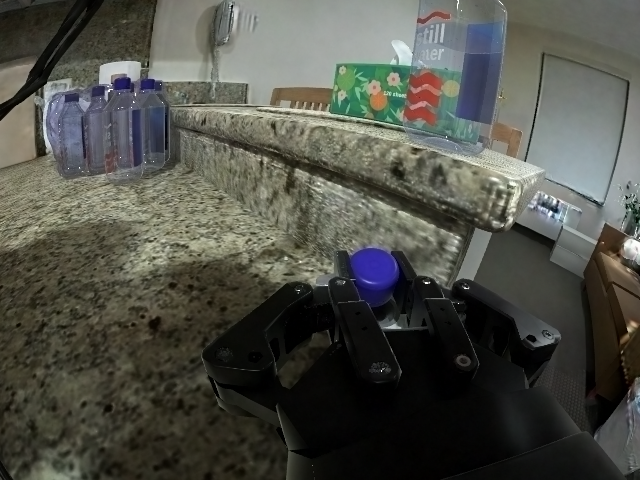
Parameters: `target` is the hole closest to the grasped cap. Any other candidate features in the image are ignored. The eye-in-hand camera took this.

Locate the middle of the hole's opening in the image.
(372, 308)

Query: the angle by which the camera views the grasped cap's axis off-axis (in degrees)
36.4°

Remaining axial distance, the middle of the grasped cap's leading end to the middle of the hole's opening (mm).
18 mm

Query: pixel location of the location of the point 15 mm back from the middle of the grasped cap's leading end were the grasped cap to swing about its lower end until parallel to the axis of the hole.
(374, 265)

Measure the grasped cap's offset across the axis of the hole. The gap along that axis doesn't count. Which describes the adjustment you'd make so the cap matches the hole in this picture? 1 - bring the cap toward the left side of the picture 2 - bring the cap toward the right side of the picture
2

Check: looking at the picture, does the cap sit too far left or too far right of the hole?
Too far left

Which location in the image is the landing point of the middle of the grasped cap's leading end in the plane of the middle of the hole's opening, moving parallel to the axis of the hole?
(363, 309)

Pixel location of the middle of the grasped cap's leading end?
(369, 286)

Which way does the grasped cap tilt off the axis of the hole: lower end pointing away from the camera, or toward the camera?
Away

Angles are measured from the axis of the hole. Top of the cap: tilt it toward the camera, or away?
Away

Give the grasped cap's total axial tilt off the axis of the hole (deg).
19.2°
